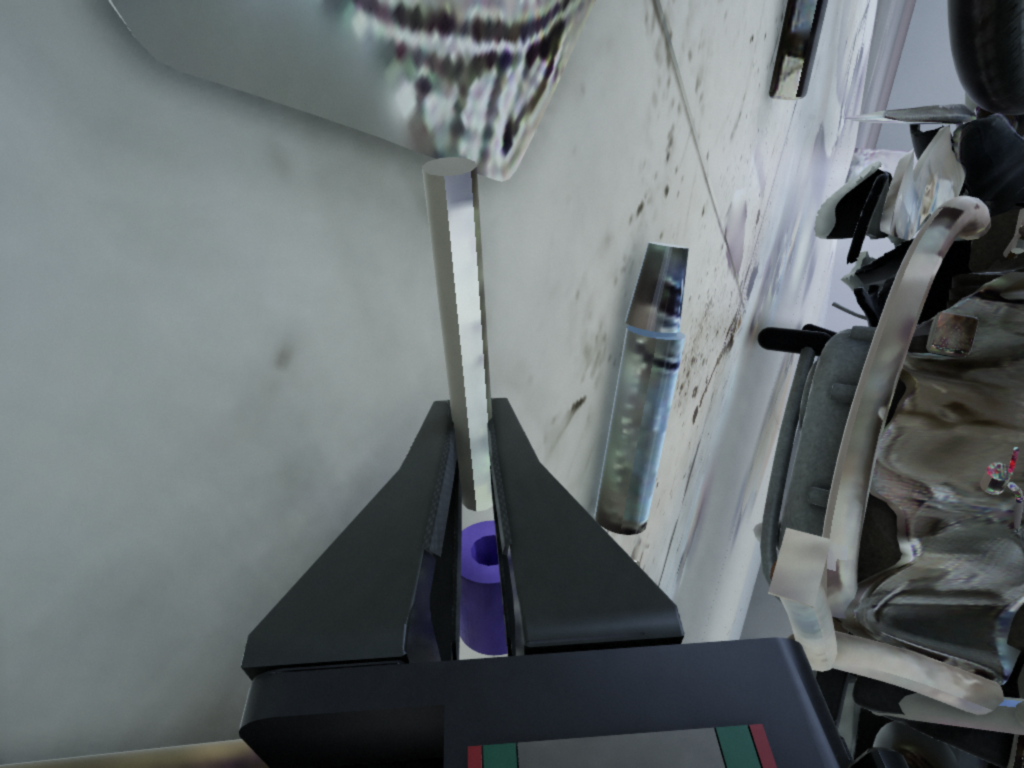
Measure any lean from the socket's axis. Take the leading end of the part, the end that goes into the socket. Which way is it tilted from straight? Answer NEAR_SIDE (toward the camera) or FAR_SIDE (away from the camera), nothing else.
FAR_SIDE
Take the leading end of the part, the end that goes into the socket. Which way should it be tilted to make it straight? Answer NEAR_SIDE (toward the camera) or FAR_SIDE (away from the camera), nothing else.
NEAR_SIDE
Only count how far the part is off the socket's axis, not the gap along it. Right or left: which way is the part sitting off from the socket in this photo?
left
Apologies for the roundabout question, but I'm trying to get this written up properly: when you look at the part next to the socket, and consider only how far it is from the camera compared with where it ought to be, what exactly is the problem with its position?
It's too far from the camera
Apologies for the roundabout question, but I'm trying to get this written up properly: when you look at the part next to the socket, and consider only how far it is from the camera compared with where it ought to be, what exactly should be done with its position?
Move it closer to the camera
